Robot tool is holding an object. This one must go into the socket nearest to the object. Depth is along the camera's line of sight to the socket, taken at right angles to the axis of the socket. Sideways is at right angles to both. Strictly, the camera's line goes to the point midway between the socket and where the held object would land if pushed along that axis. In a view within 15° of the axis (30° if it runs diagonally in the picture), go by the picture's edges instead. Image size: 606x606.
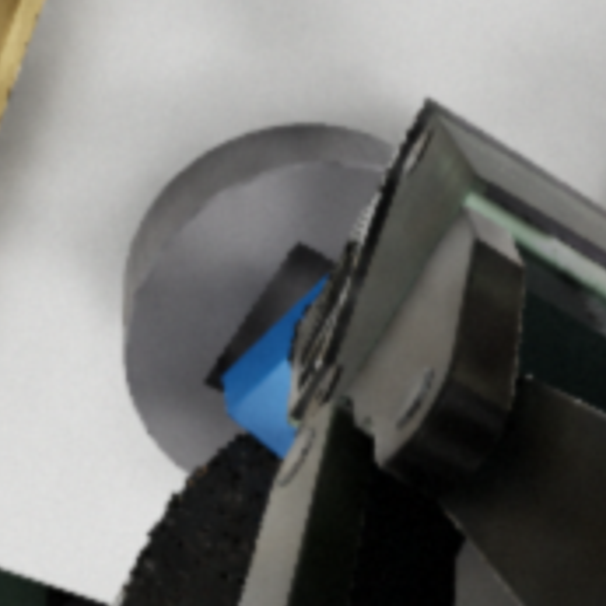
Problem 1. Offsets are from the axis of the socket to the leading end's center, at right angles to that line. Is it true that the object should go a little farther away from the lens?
No
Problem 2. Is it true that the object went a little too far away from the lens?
Yes
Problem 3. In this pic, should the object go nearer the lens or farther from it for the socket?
Nearer
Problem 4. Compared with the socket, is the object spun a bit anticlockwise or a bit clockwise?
clockwise
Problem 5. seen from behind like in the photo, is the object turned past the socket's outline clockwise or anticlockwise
clockwise
